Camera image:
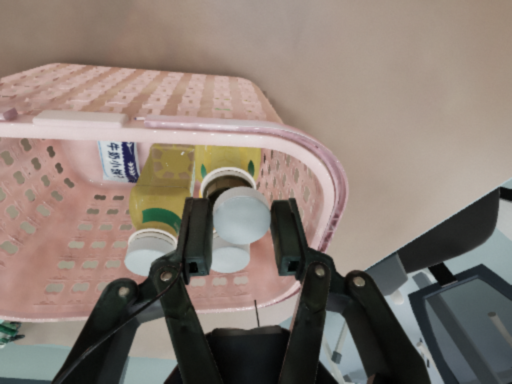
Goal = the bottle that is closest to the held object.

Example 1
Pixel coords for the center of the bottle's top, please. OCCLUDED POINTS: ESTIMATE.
[229, 204]

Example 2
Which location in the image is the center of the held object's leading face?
[241, 211]

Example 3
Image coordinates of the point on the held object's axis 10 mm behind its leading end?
[242, 219]

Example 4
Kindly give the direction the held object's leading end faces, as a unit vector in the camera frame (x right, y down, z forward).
[-0.10, -0.45, 0.89]

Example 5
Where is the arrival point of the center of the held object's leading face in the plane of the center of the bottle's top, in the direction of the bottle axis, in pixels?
[240, 203]

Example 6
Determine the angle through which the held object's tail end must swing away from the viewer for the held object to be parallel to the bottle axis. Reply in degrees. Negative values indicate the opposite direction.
13

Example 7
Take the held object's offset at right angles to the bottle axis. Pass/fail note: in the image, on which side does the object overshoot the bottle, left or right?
Right

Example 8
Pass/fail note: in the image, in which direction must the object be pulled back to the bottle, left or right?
Left
